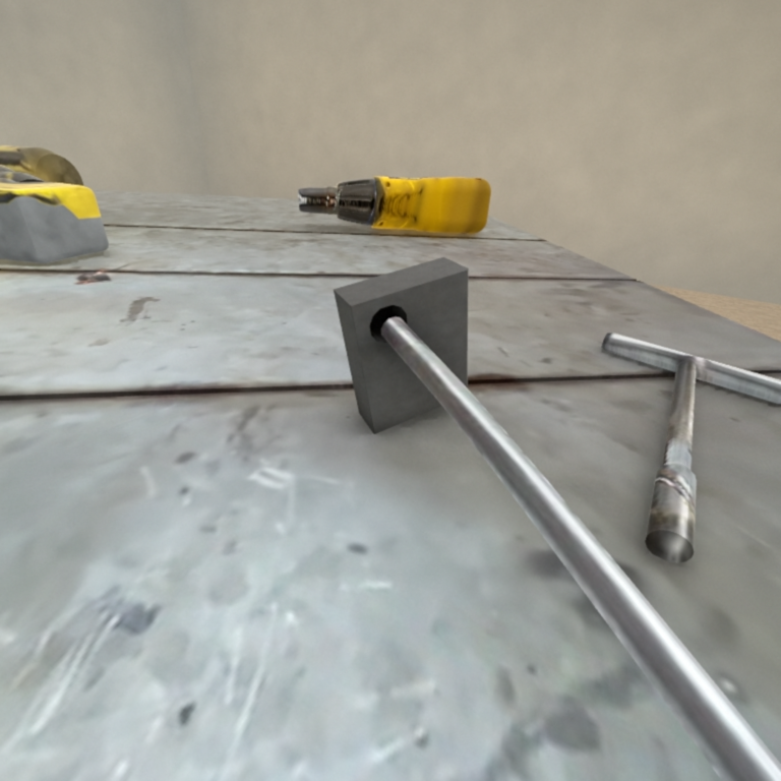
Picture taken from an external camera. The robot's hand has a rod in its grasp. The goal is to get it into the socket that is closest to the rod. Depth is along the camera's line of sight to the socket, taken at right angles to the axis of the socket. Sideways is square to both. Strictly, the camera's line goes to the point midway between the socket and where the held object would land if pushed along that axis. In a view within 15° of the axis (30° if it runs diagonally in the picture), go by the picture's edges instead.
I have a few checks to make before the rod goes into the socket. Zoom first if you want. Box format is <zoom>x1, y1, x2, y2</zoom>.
<zoom>350, 270, 460, 380</zoom>
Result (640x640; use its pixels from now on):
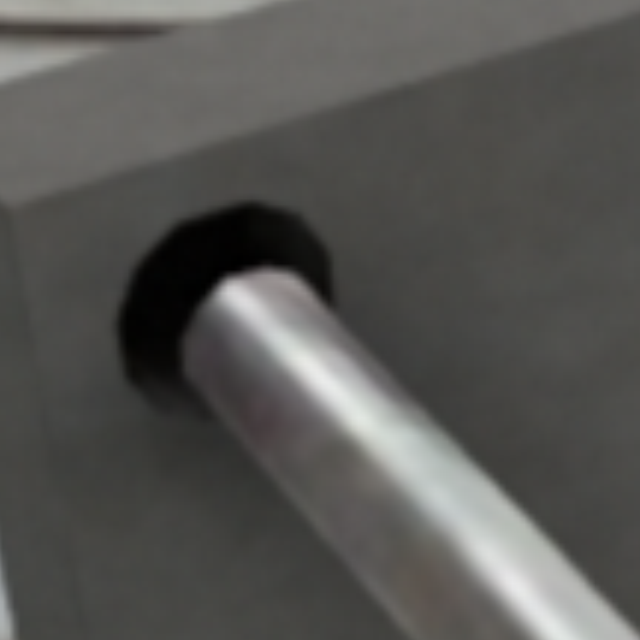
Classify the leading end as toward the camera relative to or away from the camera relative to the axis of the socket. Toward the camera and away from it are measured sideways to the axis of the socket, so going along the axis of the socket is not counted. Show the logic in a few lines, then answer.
Leading end at (247, 333), socket at (227, 313)
Gap along the axis ≈ 1.6 mm
Pushed straight in, it lands at (236, 323)
Its miss has a component of 13.0 px away from the camera
Scale that way ≈ 12.91 px/mm
Offset = 13.0 / 12.91 = 1.0 mm
Answer: Away
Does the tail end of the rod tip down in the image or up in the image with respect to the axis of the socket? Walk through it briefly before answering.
Leading end at (247, 333)
20 mm back along its center line: (393, 525)
If it were straight, that would be at (404, 469)
The difference has a component of 50.3 px down in the image
At about 17.59 px/mm, that's 50.3 / 17.59 = 2.9 mm
Its tail end leans asin(2.9 / 20) = 8° that way, so its leading end points up in the image
Answer: Down
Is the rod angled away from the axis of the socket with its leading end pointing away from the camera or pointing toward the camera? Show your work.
If it were straight, the rod would be seen about 36° from end-on
It's seen about 44° from end-on
Its tail end leans 44 - 36 = 8° away from the camera, so its leading end points toward the camera
Answer: Toward
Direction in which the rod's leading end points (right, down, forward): [-0.42, -0.66, 0.63]
